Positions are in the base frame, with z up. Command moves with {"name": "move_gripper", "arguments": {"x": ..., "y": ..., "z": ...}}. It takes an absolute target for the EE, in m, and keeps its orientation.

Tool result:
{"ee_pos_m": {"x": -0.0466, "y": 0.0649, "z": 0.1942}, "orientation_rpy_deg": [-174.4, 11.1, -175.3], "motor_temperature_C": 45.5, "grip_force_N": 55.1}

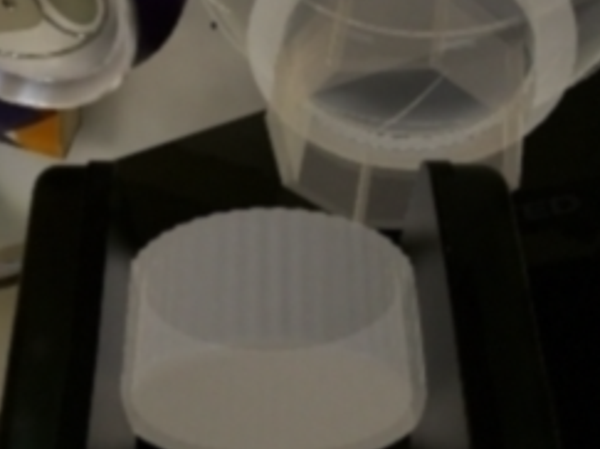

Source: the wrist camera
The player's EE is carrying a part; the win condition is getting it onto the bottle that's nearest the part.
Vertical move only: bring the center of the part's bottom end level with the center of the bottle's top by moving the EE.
{"name": "move_gripper", "arguments": {"x": -0.0466, "y": 0.0649, "z": 0.1863}}
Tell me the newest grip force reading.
55.1 N
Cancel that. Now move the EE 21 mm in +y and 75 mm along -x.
{"name": "move_gripper", "arguments": {"x": -0.1216, "y": 0.0859, "z": 0.1942}}
